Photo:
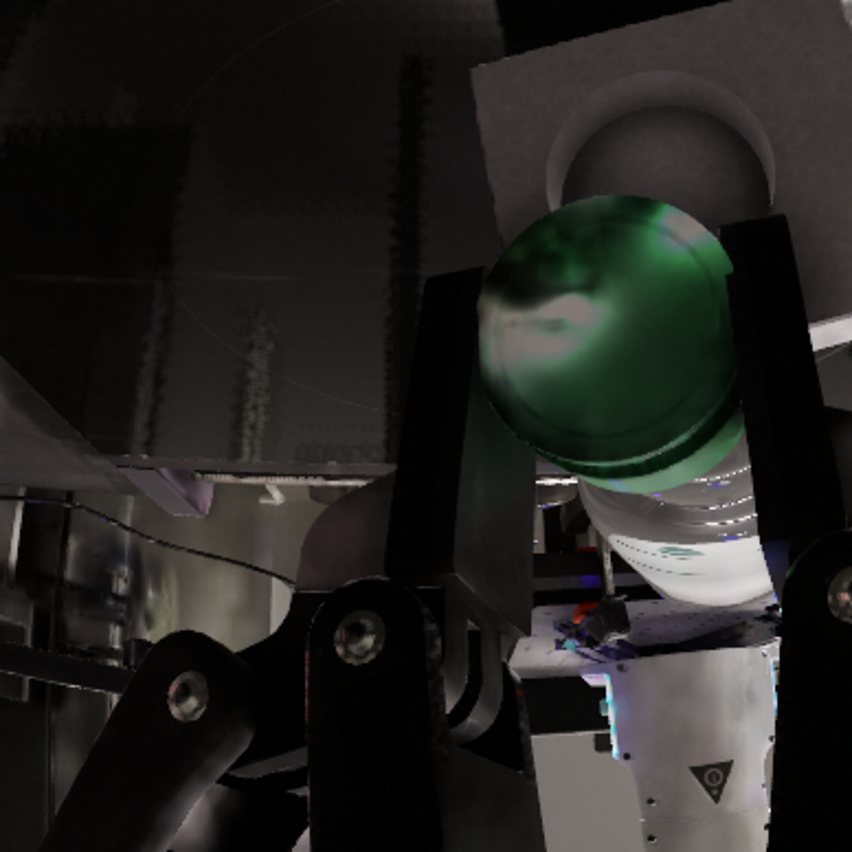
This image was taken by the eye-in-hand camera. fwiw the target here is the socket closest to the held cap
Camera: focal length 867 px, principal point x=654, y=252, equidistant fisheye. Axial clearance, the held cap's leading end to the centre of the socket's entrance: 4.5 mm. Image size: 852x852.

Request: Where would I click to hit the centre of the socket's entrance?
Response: x=659, y=173
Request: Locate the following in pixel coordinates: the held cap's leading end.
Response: x=640, y=371
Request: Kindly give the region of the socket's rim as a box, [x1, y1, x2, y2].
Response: [546, 71, 774, 286]
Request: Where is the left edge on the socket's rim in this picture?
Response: x=545, y=176
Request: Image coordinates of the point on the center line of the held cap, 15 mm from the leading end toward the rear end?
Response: x=611, y=335
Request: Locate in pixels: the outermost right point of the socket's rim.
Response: x=775, y=171
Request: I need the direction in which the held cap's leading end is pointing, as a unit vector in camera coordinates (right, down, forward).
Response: [0.19, 0.38, 0.90]
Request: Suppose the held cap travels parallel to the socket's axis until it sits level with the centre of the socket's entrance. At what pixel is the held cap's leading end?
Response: x=643, y=375
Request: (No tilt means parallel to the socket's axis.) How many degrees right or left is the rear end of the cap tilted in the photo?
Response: 7° left.
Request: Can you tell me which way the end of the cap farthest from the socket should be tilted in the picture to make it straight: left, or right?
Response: Right
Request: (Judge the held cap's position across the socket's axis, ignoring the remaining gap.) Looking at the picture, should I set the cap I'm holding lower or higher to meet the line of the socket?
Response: higher
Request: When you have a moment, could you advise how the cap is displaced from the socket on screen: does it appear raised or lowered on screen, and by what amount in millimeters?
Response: Lowered, 27.7 mm
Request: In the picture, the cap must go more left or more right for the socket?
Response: More right
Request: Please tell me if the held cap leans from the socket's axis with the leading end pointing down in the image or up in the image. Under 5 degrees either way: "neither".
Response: down
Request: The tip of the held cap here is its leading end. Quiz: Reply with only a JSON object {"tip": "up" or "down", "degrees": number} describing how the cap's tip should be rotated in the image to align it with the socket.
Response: {"tip": "up", "degrees": 7}
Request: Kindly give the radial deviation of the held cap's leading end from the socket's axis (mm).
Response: 27.8 mm
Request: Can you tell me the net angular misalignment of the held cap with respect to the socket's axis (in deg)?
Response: 10 degrees
